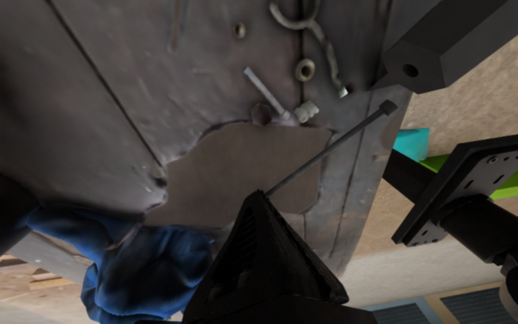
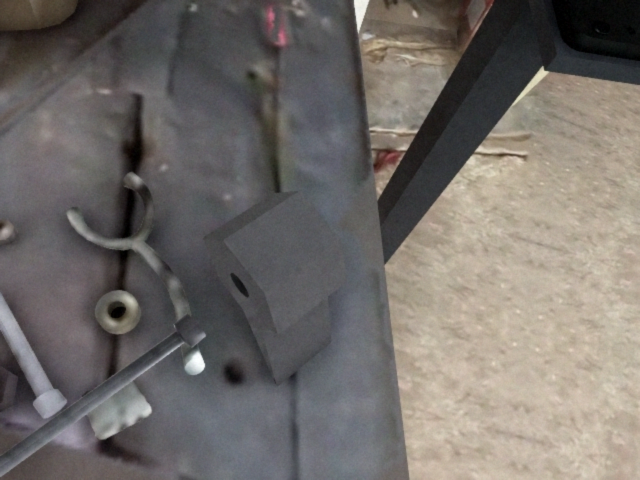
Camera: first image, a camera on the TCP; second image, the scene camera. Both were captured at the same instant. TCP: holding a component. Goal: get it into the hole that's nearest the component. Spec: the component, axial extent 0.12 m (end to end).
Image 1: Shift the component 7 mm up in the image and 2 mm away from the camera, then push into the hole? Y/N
No. Swing the component's tail end 3 deg down in the image and 3 deg towards the camera, pivoting on its leading end. Then make that move, and guide it straight in.
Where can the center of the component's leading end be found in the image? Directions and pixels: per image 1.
x=392, y=103
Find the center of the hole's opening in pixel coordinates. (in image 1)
x=410, y=70
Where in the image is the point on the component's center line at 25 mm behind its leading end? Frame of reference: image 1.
x=348, y=136
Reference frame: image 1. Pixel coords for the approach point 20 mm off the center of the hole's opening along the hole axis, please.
x=373, y=101
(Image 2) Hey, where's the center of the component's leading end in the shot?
x=197, y=323
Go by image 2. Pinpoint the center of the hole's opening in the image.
x=239, y=285
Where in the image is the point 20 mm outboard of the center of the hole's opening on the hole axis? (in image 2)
x=178, y=327
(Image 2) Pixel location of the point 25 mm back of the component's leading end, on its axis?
x=109, y=388
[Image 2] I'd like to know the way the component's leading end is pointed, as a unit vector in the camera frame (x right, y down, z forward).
[0.76, -0.56, 0.33]
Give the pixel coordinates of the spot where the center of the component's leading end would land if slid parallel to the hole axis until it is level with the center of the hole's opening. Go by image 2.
x=249, y=287
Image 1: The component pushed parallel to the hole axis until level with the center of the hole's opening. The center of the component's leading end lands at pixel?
x=425, y=77
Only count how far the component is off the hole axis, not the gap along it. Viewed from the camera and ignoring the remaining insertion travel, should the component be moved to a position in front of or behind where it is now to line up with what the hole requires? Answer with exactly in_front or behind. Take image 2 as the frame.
behind
